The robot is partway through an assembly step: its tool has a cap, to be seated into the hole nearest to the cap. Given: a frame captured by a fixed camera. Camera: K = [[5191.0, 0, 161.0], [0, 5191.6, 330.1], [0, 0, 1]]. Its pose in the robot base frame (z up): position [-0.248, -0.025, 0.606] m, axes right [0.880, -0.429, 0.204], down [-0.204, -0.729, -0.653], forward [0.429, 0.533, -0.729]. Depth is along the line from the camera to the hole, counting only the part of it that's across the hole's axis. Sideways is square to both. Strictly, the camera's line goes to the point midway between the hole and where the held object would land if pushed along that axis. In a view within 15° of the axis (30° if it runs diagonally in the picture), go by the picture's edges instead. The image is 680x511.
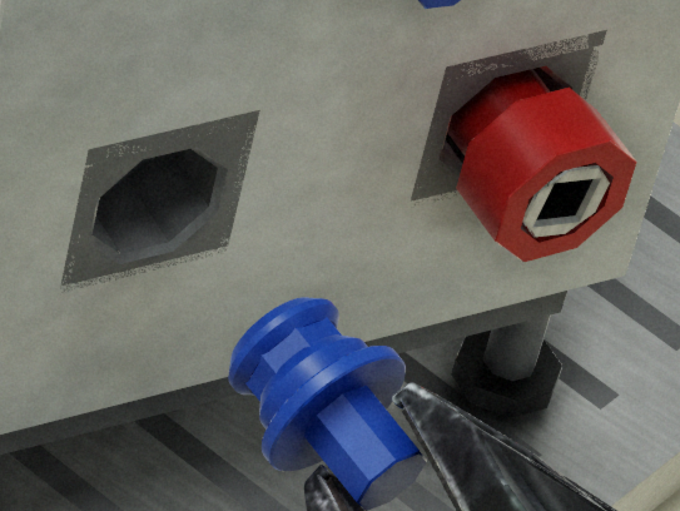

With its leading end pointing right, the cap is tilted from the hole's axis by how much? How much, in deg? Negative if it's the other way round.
-5
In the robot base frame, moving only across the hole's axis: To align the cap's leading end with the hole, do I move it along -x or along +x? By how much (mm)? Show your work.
Move right ≈ -3.5 mm, along [0.84, 0.03, 0.54]
Move farther from the camera ≈ -0.6 mm, along [0.54, -0.05, -0.84]
x: -3.5 × 0.84 + -0.6 × 0.54 = -3.3 mm
So: 3.3 mm -x
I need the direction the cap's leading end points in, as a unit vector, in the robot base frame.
[-0.19, 0.98, 0.07]
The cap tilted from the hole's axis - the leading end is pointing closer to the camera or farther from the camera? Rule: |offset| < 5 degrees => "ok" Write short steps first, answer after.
If it were straight, the cap would be seen about 55° from end-on
It's seen about 68° from end-on
Its rear end leans 68 - 55 = 13° farther from the camera, so its leading end points closer to the camera
So: closer
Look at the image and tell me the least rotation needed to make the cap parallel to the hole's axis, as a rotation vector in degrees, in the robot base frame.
[-8, -1, -11]
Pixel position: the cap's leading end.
[273, 333]
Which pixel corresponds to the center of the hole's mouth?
[158, 204]
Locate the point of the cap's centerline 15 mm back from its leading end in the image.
[337, 412]
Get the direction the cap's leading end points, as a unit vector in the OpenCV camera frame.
[-0.57, -0.72, 0.39]
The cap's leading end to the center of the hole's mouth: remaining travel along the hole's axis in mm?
28.9 mm
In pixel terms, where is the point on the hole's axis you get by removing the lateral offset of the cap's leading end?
[250, 345]
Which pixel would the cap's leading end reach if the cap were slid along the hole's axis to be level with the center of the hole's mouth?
[180, 192]
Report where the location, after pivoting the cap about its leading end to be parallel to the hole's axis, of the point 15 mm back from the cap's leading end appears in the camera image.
[323, 409]
